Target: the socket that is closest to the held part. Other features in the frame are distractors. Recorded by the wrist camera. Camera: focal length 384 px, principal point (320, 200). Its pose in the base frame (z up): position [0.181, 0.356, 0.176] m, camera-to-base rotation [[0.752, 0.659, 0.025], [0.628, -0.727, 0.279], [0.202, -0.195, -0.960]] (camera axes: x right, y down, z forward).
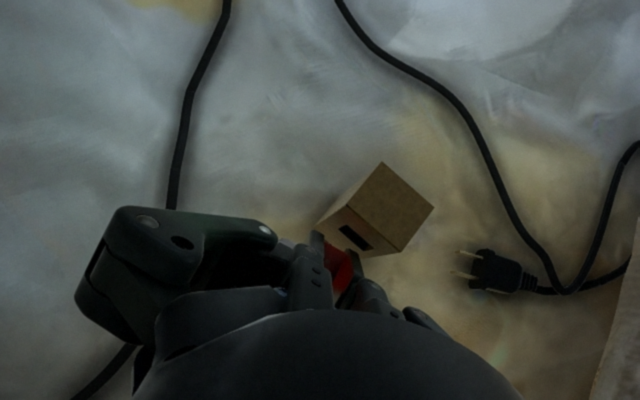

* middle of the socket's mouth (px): (355, 238)
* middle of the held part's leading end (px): (330, 248)
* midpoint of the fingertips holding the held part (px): (324, 258)
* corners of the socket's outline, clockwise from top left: (337, 228), (346, 224), (374, 248), (363, 251)
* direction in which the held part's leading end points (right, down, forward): [0.45, -0.84, 0.30]
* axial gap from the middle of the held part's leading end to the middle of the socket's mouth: 9.8 mm
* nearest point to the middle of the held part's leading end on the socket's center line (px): (342, 254)
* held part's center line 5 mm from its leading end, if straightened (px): (324, 256)
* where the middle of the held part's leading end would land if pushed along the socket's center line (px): (343, 233)

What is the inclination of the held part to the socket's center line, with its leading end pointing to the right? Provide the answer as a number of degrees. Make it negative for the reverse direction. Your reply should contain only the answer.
-12

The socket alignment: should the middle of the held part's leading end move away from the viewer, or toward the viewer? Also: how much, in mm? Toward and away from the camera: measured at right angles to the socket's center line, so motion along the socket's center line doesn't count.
6.5 mm toward

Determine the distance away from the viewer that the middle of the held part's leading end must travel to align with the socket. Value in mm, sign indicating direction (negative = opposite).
-6.5

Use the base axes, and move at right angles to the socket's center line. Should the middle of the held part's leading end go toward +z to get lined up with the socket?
yes

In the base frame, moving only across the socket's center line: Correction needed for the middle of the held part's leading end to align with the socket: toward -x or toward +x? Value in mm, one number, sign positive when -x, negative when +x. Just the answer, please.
-5.1

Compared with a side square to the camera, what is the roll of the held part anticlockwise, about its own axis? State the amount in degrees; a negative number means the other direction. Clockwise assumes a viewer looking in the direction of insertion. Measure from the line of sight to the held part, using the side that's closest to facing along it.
-9

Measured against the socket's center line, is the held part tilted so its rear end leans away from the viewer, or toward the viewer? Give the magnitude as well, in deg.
0°

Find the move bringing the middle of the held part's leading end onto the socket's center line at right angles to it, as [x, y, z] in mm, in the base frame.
[5.1, 0.0, 7.3]

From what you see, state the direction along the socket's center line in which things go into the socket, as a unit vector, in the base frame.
[0.00, 1.00, 0.00]
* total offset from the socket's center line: 8.9 mm
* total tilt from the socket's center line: 12°
